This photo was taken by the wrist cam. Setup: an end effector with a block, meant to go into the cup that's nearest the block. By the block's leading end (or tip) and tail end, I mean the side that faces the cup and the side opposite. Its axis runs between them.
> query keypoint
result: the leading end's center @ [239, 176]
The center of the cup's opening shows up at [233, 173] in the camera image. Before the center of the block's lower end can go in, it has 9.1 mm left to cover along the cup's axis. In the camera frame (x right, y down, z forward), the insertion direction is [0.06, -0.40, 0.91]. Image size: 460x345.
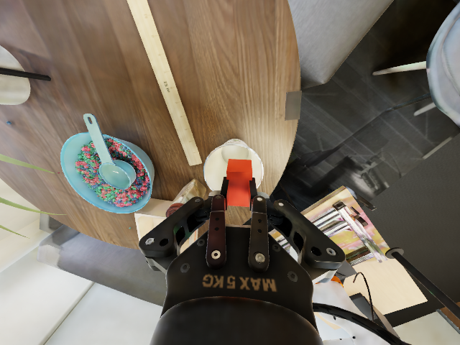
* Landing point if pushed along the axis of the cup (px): [239, 174]
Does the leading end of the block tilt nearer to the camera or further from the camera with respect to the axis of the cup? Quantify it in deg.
Nearer, 11°
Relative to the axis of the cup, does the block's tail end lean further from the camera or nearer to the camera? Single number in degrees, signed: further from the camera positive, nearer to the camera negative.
11
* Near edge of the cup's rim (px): [234, 145]
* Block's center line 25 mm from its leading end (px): [239, 188]
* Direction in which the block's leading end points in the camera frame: [0.07, -0.57, 0.82]
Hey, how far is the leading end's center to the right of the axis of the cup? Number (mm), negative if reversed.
9
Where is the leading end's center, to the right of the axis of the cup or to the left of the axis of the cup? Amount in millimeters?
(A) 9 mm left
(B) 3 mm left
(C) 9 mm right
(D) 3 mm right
C
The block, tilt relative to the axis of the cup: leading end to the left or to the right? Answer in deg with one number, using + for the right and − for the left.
1
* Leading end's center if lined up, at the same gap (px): [232, 176]
